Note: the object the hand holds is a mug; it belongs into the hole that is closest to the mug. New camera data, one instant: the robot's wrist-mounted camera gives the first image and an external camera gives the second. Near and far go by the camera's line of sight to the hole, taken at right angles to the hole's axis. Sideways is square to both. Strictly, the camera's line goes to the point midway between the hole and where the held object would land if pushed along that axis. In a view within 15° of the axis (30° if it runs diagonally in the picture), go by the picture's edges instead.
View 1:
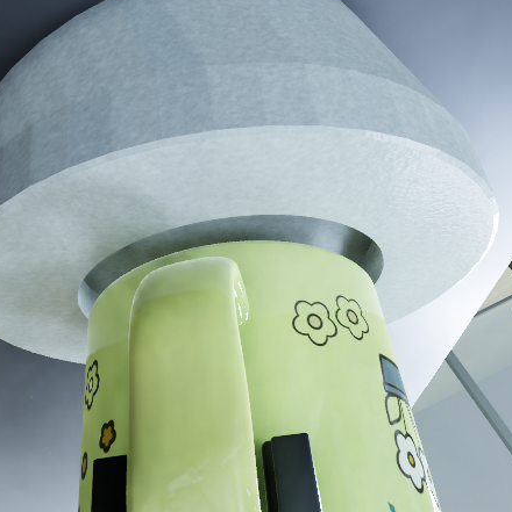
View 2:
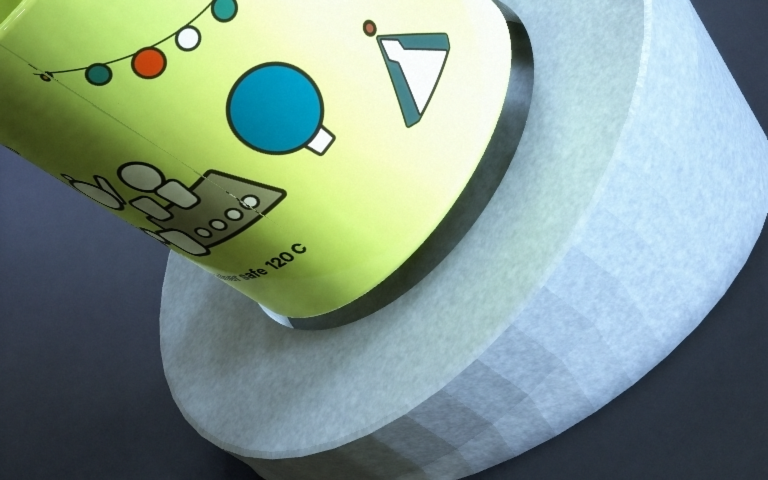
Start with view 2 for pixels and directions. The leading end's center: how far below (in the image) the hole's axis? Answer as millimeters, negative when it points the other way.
0.0
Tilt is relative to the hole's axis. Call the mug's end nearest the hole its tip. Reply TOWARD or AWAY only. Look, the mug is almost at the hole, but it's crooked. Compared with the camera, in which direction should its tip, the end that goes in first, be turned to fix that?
AWAY
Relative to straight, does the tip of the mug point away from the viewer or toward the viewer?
toward
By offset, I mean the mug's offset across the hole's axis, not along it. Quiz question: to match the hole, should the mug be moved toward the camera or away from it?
Away from it
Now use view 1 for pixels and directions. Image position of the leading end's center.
(233, 317)
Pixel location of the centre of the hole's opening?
(232, 293)
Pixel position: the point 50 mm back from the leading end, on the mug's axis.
(254, 499)
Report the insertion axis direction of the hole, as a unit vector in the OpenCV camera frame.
[-0.12, -0.87, 0.48]
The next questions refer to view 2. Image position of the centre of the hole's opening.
(382, 157)
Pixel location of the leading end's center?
(378, 154)
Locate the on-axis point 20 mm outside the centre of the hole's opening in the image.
(320, 110)
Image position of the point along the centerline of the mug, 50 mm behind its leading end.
(203, 30)
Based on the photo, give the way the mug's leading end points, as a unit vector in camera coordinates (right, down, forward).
[0.73, 0.50, 0.47]
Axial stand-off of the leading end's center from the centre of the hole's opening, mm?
4.9 mm
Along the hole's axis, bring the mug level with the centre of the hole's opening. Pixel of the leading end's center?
(394, 166)
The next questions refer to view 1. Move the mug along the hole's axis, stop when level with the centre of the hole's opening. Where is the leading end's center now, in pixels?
(231, 301)
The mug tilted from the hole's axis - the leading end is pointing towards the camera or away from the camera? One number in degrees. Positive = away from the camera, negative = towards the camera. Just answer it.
+5
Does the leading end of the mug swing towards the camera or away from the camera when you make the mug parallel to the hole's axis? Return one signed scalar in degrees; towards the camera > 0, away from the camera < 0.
+5
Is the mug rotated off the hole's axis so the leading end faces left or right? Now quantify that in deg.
right, 1°
